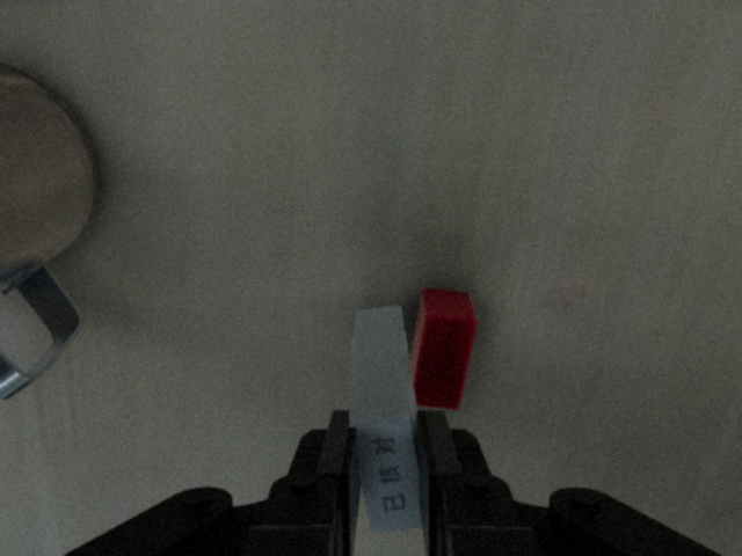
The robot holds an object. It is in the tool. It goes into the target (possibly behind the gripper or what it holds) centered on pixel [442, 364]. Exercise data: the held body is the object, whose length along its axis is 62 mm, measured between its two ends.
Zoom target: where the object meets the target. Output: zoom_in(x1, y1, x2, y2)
zoom_in(210, 210, 530, 530)
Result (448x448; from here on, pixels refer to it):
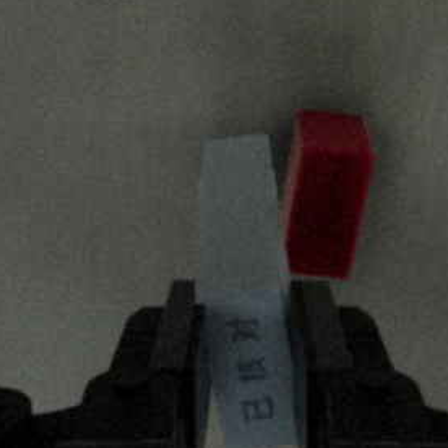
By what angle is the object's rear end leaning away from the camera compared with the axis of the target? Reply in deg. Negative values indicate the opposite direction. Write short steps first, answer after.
Leading end at [246, 201]
50 mm back along its center line: [250, 331]
If it were straight, that would be at [247, 340]
The difference has a component of 8.4 px closer to the camera
At about 4.28 px/mm, that's 8.4 / 4.28 = 2.0 mm
Its rear end leans asin(2.0 / 50) = 2° that way, so its leading end points farther from the camera
=> -2
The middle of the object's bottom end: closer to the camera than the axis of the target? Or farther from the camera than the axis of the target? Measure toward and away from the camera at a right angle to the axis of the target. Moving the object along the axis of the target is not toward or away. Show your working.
Leading end at [246, 201], target at [326, 215]
Gap along the axis ≈ 3.0 mm
Pushed straight in, it lands at [246, 195]
Its miss has a component of 26.7 px closer to the camera
Scale that way ≈ 3.49 px/mm
Offset = 26.7 / 3.49 = 7.7 mm
=> closer
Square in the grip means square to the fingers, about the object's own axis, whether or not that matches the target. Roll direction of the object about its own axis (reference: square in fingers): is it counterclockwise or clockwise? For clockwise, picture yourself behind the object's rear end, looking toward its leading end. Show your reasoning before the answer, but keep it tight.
Across its leading end, its midline runs from [215, 205] to [277, 197]
Square in the fingers, that would run from [215, 201] to [277, 201]
So it's rolled about 8° counterclockwise
=> counterclockwise
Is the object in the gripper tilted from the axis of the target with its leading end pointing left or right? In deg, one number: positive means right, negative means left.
-1
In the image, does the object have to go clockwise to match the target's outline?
Yes.
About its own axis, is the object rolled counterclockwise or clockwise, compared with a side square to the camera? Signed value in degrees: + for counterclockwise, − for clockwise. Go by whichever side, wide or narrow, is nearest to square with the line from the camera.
7
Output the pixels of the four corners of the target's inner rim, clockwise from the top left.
[306, 149], [371, 156], [345, 277], [284, 270]
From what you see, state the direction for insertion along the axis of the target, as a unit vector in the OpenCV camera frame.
[0.02, -0.40, 0.91]
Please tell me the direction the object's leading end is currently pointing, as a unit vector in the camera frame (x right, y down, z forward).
[0.01, -0.37, 0.93]
